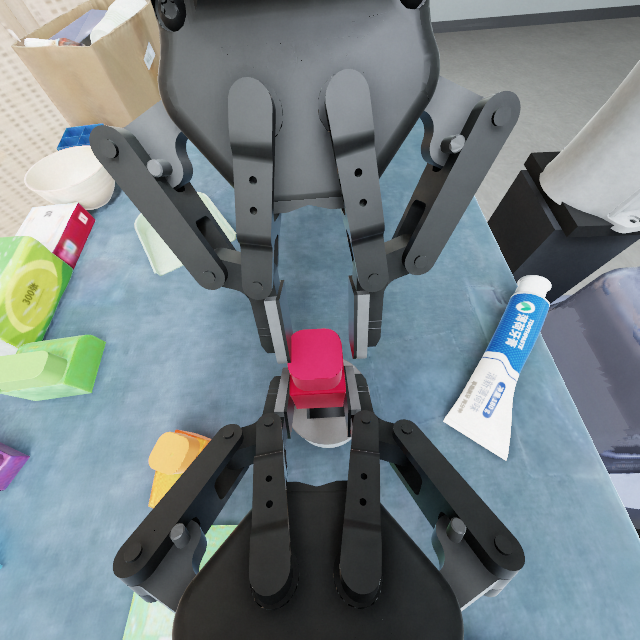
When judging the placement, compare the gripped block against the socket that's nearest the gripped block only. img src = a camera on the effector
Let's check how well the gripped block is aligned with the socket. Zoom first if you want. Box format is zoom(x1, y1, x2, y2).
zoom(260, 340, 370, 450)
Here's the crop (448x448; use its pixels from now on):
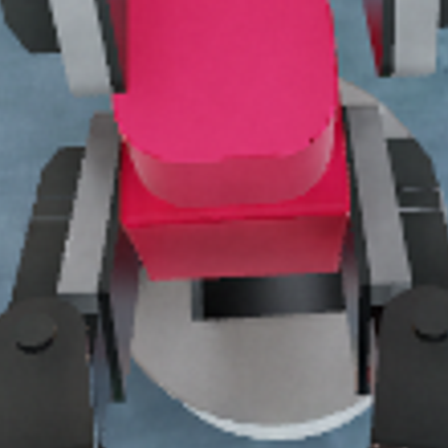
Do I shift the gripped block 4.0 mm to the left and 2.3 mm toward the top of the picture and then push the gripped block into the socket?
Not yet. That move goes the wrong way. Shift the gripped block 4.0 mm to the right and 2.3 mm toward the top of the picture. Then guide it straight in.
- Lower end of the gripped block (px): [240, 182]
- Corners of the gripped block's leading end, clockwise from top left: [149, 101], [324, 91], [340, 272], [149, 282]
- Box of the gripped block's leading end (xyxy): [149, 91, 340, 282]
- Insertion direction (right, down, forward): [0.04, 0.47, 0.88]
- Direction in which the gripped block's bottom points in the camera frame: [0.04, 0.50, 0.87]
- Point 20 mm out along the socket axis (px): [267, 208]
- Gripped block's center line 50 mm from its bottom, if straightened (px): [222, 85]
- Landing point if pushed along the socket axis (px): [251, 241]
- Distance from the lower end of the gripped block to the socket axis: 4.6 mm
